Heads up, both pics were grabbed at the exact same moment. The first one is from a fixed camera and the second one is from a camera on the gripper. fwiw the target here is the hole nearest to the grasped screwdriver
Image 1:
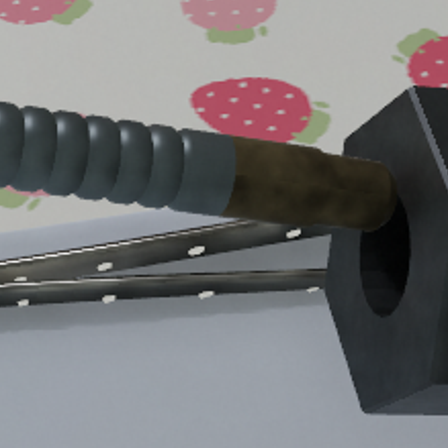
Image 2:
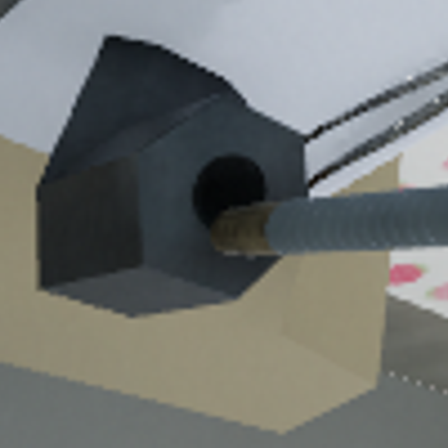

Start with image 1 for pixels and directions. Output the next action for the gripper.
Swing the grasped screwdriver's rear end 4.5° toward the bottom of the picture and 2.1° to the far side, pivoting on its leading end. Move the grasped screwdriver 6 mm toward the bottom of the picture and 3 mm to the far side. Then push it straight in.
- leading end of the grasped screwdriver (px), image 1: (386, 198)
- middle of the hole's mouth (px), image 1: (384, 252)
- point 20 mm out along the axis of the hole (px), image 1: (198, 244)
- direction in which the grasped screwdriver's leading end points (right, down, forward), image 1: [0.94, 0.14, 0.32]
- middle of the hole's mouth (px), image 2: (230, 193)
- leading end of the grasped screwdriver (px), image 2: (227, 231)
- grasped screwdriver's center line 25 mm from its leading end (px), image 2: (316, 225)
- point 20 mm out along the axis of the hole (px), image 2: (299, 174)
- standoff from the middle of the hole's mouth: 1 mm
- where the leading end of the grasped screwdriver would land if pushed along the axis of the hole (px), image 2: (223, 232)
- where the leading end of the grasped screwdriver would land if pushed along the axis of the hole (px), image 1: (399, 198)
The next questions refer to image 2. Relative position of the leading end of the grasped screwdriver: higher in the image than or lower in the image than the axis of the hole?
lower
